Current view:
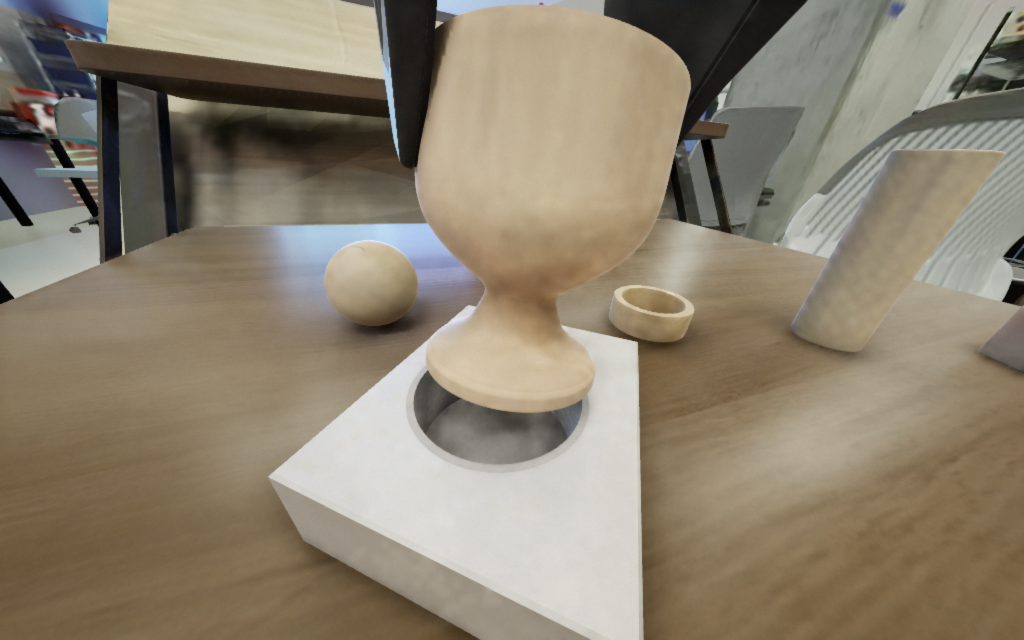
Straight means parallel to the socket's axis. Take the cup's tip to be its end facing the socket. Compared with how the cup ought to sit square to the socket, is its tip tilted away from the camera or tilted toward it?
Toward it

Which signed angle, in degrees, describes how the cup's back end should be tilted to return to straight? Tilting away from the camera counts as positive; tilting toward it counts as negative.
-9°

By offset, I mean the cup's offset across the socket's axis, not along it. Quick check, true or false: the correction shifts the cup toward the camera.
False

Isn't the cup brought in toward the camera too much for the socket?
Yes

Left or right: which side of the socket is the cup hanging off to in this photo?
right

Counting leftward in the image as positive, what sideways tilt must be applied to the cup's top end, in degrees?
5°

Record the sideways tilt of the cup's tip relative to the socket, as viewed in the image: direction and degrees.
Left, 5°

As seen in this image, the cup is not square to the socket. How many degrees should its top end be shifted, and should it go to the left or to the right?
5 degrees, to the left
